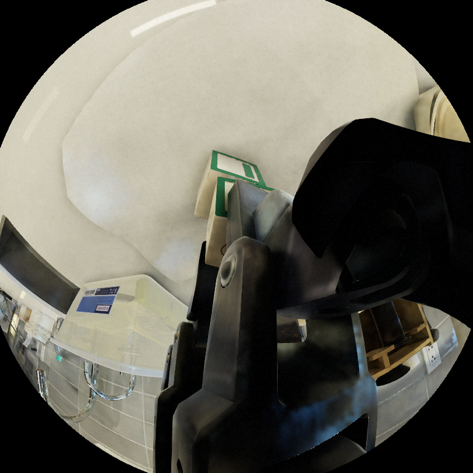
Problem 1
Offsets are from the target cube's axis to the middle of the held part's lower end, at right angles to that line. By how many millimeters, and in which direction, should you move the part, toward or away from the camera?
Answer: 2 mm toward the camera
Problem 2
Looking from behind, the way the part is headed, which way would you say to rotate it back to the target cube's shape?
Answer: Clockwise.
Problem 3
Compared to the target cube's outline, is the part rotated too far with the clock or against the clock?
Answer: against
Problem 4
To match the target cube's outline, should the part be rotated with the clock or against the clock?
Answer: with
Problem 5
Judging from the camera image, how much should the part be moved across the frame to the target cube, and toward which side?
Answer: 6 mm toward the left
